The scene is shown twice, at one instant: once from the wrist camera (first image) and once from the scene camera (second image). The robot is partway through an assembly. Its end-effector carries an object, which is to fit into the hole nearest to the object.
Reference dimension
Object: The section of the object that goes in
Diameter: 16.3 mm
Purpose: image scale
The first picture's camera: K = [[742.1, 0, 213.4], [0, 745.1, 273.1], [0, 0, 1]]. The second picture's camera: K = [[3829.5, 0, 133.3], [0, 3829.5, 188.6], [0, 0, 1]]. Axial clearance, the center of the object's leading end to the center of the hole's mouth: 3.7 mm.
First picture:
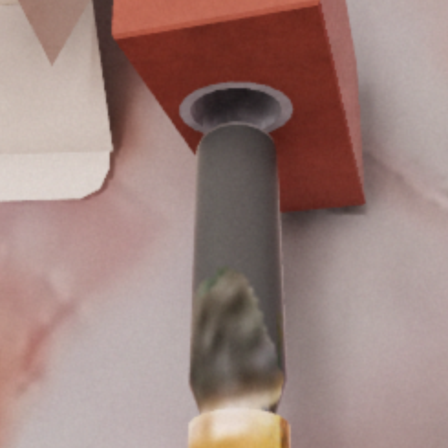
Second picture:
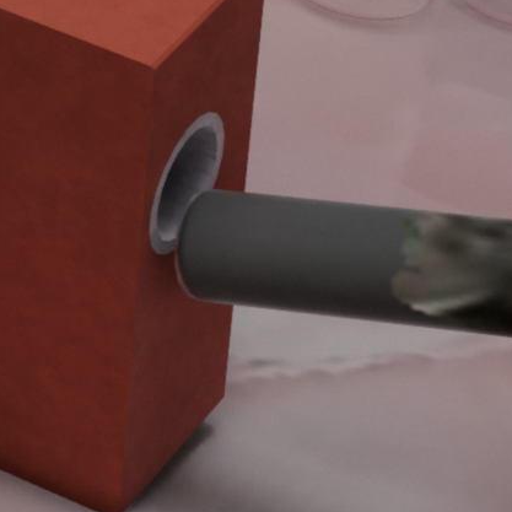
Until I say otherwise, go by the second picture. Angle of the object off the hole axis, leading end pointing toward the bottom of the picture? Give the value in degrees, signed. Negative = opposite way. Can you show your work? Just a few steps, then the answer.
Leading end at [199, 244]
30 mm back along its center line: [388, 265]
If it were straight, that would be at [384, 318]
The difference has a component of 51.3 px toward the top of the picture
At about 7.09 px/mm, that's 51.3 / 7.09 = 7.2 mm
Its tail end leans asin(7.2 / 30) = 14° that way, so its leading end points toward the bottom of the picture
Answer: 14

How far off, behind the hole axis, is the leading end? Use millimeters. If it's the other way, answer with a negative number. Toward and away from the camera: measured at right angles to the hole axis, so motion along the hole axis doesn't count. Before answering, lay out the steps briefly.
The second picture: leading end at [199, 244], hole at [187, 183]
The first picture: leading end at [236, 148], hole at [235, 111]
Let g be the gap along the axis, d the offset away from the second picture's camera, and s the offset downward in the second picture
s ≈ 7.5 mm
In the second picture it looks 4.8 mm out along the axis: 0.94 g + 0.34 d = 4.8
In the first picture it looks 0.1 mm across the axis (right is positive): 0.89 d - 0.46 s = 0.1
Solving: g = 3.7 mm, d = 4.0 mm
Answer: 4.0

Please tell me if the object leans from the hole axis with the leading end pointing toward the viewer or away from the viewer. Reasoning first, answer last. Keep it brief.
If it were straight, the object would be seen about 70° from end-on
It's seen about 63° from end-on
Its tail end leans 70 - 63 = 7° toward the viewer, so its leading end points away from the viewer
Answer: Away
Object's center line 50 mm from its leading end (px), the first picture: [236, 375]
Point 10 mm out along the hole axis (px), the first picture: [236, 159]
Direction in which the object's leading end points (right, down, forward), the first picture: [0.02, -0.84, 0.54]
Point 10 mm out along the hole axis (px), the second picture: [248, 207]
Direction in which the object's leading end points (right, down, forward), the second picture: [-0.88, -0.09, 0.46]
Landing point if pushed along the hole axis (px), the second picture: [176, 235]
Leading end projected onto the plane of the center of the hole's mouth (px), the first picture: [236, 132]
